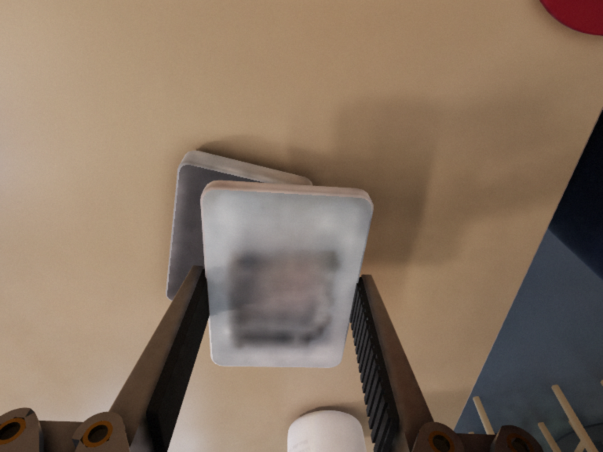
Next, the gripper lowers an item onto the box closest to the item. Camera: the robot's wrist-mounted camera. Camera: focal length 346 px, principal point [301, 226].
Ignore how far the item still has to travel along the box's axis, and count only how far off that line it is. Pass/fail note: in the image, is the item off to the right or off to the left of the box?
Off to the right
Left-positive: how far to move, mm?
24 mm
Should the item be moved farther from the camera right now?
Yes
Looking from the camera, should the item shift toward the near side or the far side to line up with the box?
Far side
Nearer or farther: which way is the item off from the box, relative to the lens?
Nearer
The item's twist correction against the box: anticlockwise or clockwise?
The twist correction is clockwise.
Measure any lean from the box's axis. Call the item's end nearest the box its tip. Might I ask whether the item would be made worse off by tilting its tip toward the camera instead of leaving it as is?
No
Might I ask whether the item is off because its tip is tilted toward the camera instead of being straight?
No
